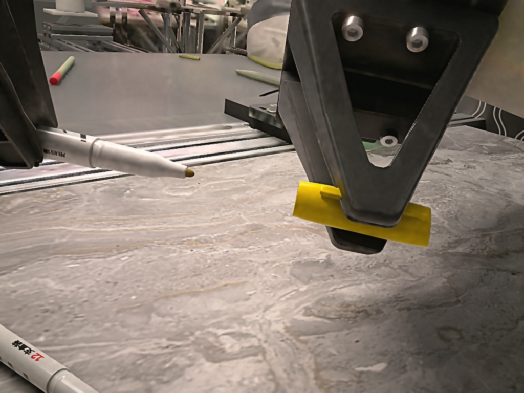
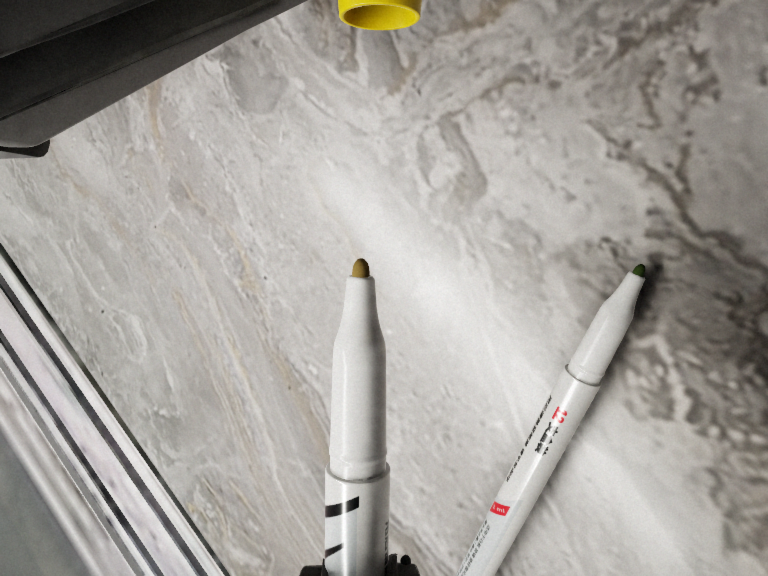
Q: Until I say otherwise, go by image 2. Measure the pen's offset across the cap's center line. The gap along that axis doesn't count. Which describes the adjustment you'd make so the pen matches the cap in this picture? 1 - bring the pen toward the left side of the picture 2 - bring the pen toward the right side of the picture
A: 2
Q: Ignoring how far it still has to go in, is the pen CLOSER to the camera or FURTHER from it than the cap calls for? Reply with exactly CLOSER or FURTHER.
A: FURTHER
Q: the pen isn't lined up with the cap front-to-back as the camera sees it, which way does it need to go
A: forward, toward the camera
